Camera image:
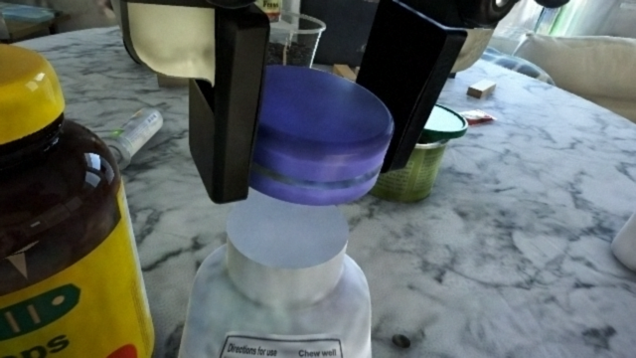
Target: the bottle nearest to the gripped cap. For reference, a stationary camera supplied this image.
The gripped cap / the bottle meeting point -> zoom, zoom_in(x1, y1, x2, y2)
zoom_in(130, 0, 450, 320)
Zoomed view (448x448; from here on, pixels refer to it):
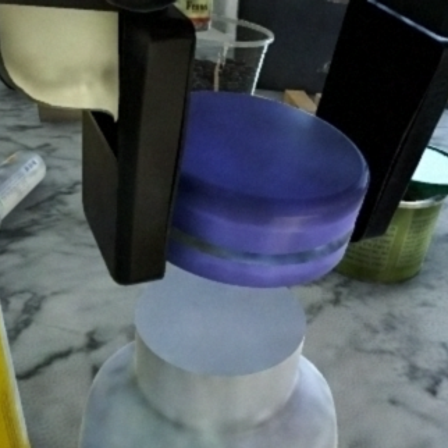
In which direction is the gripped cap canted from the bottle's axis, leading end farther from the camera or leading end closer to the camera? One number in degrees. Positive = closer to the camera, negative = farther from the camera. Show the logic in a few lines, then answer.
If it were straight, the gripped cap would be seen about 60° from end-on
It's seen about 57° from end-on
Its upper end leans 60 - 57 = 3° closer to the camera, so its leading end points farther from the camera
So: -3
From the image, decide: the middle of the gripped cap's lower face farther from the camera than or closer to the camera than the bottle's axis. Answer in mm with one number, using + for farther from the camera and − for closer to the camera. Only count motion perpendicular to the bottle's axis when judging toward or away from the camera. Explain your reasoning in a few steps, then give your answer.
Leading end at (238, 214), bottle at (221, 311)
Gap along the axis ≈ 24.2 mm
Pushed straight on, it lands at (227, 316)
Its miss has a component of 4.3 px closer to the camera
Scale that way ≈ 3.22 px/mm
Offset = 4.3 / 3.22 = 1.3 mm
So: -1.3
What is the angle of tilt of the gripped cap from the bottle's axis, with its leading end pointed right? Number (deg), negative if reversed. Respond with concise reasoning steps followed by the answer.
Leading end at (238, 214)
10 mm back along its center line: (248, 165)
If it were straight, that would be at (243, 162)
The difference has a component of 5.3 px right
At about 5.98 px/mm, that's 5.3 / 5.98 = 0.9 mm
Its upper end leans asin(0.9 / 10) = 5° that way, so its leading end points left
So: -5
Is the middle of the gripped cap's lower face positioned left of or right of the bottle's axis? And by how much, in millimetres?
right, 1.3 mm
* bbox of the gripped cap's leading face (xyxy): [124, 158, 345, 290]
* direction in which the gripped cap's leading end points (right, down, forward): [-0.20, 0.78, 0.60]
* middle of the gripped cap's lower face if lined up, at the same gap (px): (231, 209)
